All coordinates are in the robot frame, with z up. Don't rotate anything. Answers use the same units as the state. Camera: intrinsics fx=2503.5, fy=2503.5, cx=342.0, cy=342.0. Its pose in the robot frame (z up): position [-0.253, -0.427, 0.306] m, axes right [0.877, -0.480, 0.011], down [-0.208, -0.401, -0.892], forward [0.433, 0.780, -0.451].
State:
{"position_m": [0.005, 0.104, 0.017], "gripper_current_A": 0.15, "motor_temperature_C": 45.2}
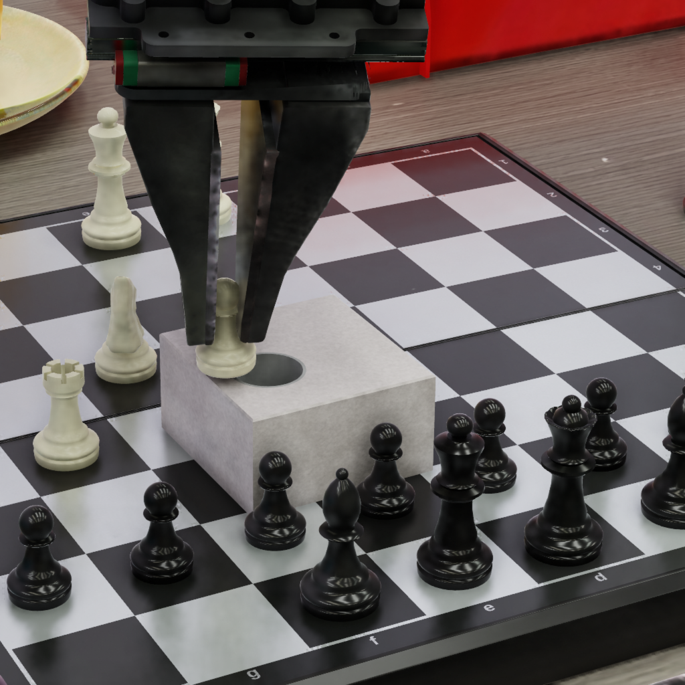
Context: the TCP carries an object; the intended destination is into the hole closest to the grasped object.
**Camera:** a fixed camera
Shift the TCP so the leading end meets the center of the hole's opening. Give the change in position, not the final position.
[0.011, -0.003, -0.003]

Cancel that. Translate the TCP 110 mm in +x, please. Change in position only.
[0.110, 0.000, 0.000]

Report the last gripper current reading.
0.15 A
